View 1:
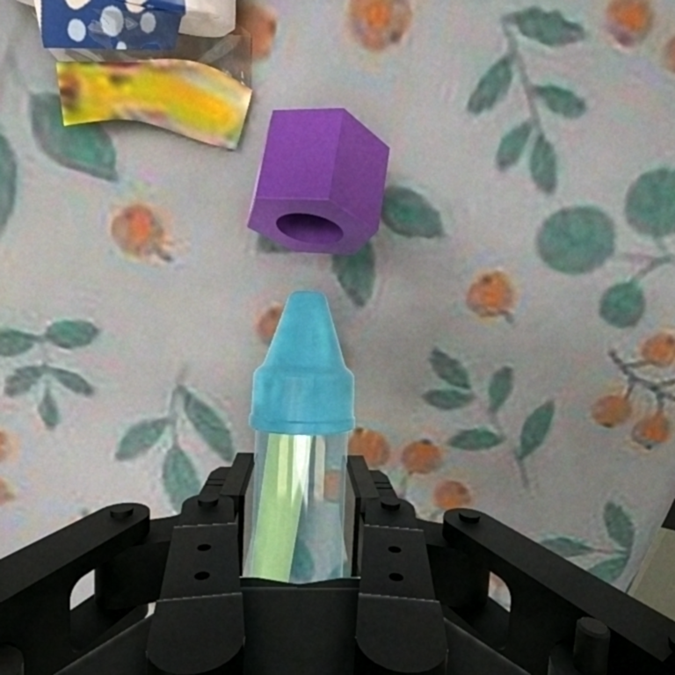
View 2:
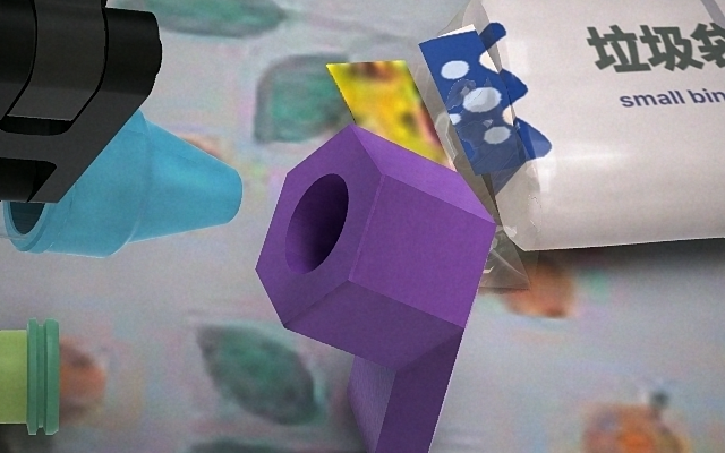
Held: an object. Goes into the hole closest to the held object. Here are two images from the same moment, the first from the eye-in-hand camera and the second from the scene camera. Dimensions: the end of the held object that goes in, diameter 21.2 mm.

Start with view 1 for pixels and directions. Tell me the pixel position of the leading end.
(307, 292)
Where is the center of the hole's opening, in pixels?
(309, 229)
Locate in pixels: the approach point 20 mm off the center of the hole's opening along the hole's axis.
(299, 287)
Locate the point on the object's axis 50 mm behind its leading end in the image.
(301, 451)
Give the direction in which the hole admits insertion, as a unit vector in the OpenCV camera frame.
[0.15, -0.96, 0.22]
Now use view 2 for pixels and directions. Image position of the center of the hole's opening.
(316, 223)
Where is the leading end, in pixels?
(231, 196)
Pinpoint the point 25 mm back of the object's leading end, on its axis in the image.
(116, 178)
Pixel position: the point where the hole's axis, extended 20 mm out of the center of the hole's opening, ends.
(236, 189)
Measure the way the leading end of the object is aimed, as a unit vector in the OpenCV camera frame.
[0.87, 0.13, 0.48]
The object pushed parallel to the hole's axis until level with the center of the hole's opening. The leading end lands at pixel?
(318, 232)
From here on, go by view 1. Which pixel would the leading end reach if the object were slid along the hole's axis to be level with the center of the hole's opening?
(318, 230)
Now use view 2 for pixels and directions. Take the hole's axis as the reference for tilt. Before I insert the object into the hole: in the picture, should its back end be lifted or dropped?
Lifted
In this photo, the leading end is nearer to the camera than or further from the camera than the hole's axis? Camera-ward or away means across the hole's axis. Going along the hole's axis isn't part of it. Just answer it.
nearer
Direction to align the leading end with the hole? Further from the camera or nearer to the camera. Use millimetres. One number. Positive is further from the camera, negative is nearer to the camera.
2.3
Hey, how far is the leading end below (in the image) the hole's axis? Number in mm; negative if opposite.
1.6
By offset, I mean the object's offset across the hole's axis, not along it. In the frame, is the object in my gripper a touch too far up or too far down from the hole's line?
down
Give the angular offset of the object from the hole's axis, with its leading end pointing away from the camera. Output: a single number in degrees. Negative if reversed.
-1
